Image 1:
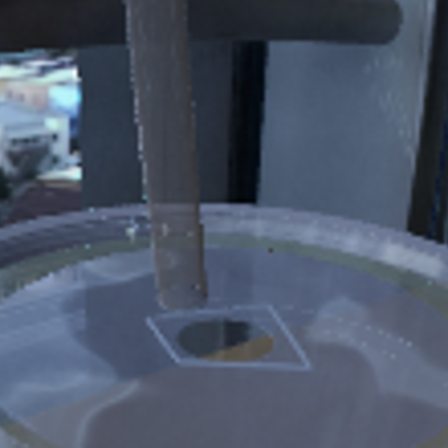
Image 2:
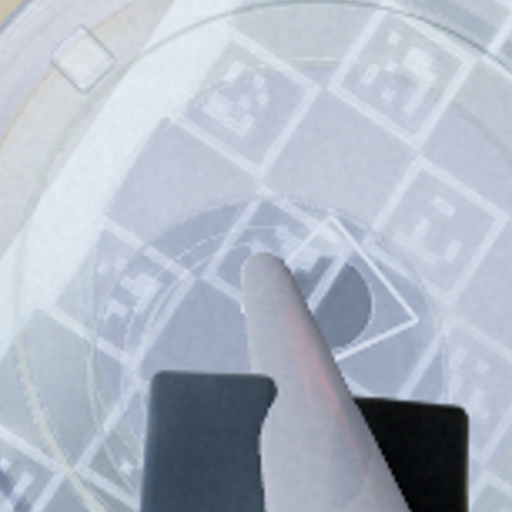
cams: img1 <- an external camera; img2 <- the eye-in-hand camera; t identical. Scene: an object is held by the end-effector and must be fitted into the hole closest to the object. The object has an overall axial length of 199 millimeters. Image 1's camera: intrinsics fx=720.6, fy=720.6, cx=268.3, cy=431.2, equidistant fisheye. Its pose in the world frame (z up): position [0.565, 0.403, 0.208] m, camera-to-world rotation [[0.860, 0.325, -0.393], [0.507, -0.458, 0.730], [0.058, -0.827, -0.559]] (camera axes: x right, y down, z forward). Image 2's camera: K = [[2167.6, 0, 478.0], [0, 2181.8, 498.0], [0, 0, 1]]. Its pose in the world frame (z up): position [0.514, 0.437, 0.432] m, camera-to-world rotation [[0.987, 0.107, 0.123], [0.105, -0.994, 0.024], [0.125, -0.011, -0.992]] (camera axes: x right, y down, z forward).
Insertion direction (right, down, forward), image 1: [-0.06, 0.83, 0.56]
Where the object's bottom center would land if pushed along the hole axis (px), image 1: (183, 311)
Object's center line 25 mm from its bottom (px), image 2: (270, 290)
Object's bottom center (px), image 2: (265, 276)
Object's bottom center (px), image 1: (183, 298)
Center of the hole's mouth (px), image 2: (335, 294)
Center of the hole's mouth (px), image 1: (239, 333)
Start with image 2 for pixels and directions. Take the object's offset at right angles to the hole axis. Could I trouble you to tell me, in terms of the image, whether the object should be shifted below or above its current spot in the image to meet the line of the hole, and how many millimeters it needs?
Below, 1.9 mm
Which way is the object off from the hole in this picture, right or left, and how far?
Left, 8.4 mm
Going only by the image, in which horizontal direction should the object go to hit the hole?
Rightward
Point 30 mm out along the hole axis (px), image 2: (352, 265)
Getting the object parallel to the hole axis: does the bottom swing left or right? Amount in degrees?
0.5° left
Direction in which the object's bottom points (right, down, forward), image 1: [0.02, 0.73, 0.68]
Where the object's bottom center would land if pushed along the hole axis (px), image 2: (265, 278)
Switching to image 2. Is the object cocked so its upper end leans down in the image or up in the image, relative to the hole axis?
Down
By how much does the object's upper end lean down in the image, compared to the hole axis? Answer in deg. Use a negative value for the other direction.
9.8
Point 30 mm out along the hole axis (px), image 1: (251, 64)
